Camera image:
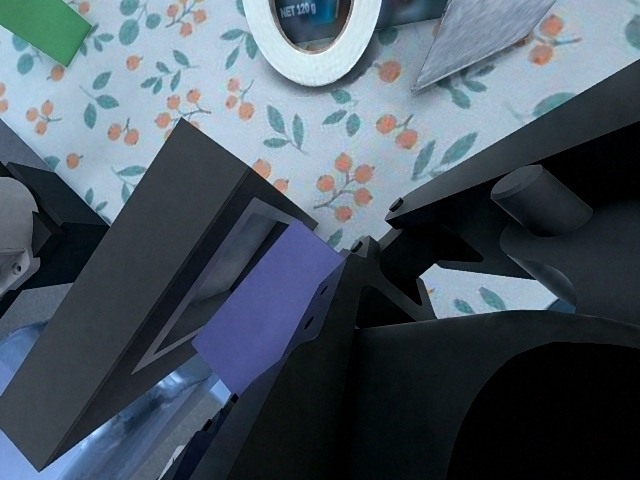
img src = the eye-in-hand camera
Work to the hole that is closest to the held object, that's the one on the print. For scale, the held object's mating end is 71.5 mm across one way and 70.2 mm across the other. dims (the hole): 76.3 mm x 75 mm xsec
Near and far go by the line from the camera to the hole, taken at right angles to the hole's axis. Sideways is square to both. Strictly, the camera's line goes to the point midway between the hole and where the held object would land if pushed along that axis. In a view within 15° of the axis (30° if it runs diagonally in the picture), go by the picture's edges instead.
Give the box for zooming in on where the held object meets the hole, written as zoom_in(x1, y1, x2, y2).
zoom_in(120, 140, 430, 450)
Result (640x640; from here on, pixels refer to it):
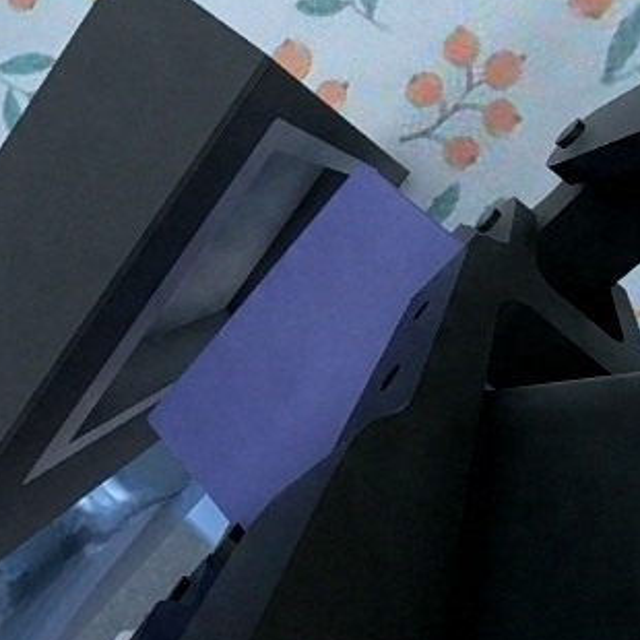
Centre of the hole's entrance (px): (261, 273)
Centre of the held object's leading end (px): (318, 281)
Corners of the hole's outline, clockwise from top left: (273, 148), (366, 180), (256, 334), (64, 447)
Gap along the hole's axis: 14.7 mm
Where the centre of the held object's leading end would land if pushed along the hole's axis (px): (280, 251)

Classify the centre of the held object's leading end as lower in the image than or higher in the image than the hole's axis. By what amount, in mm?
Higher, 8.2 mm

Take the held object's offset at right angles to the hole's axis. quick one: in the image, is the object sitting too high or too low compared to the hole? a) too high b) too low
a

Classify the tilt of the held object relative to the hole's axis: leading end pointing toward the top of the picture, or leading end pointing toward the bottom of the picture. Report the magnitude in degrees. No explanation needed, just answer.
Up, 5°

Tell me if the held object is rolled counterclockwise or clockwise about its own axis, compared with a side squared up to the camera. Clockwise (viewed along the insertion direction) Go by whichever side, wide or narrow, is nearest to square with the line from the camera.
Counterclockwise

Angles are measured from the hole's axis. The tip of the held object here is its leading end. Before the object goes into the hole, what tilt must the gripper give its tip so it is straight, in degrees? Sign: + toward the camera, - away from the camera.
+5°

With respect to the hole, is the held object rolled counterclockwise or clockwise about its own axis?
Clockwise
